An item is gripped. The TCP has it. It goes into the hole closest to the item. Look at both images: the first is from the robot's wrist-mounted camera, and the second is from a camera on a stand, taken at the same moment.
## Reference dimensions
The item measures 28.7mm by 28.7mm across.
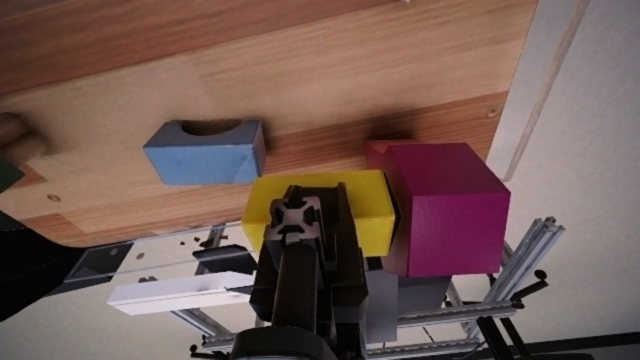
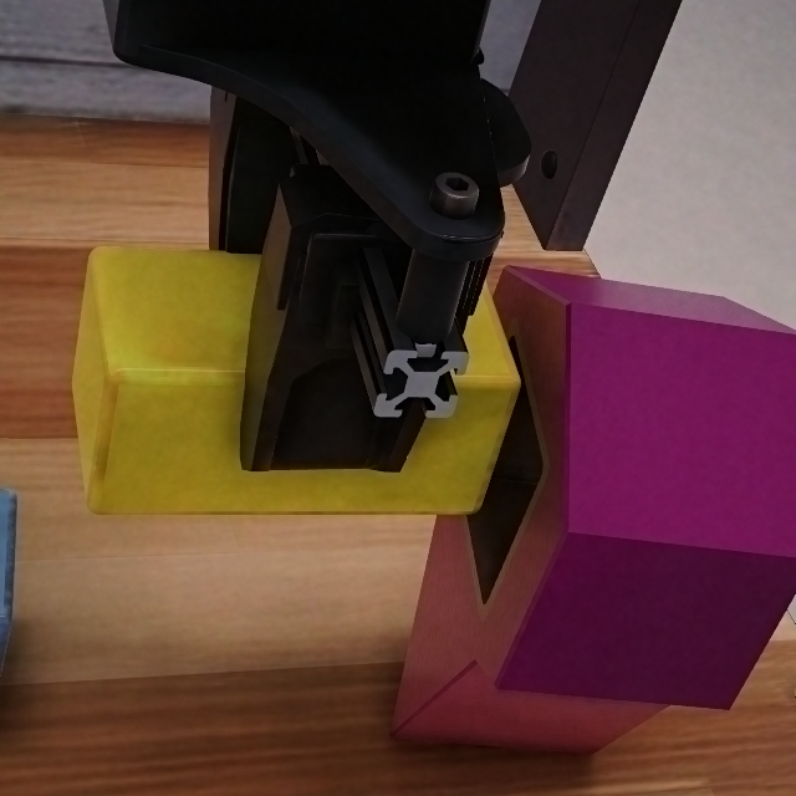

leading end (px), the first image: [386, 211]
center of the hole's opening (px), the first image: [385, 212]
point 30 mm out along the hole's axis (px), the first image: [326, 214]
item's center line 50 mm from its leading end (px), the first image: [277, 217]
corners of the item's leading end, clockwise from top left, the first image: [382, 167], [396, 217], [389, 257], [378, 208]
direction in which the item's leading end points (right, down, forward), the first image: [1.00, -0.06, -0.08]
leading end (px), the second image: [481, 387]
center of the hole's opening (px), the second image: [498, 469]
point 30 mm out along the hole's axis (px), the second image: [308, 446]
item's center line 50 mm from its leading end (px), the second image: [158, 381]
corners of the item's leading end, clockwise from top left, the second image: [482, 255], [526, 382], [481, 518], [441, 391]
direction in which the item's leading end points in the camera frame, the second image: [0.96, 0.01, 0.28]
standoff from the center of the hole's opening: 3.7 mm
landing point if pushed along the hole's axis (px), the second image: [504, 389]
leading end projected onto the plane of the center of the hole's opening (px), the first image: [394, 211]
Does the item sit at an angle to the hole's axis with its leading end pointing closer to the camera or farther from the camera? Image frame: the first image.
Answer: closer
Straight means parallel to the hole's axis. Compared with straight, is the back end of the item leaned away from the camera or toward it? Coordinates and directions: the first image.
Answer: Away from the camera
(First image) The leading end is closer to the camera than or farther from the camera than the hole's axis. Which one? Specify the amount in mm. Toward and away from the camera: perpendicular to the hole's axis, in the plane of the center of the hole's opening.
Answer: closer, 12.4 mm
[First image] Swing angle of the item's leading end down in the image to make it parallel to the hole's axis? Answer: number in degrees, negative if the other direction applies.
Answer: 1
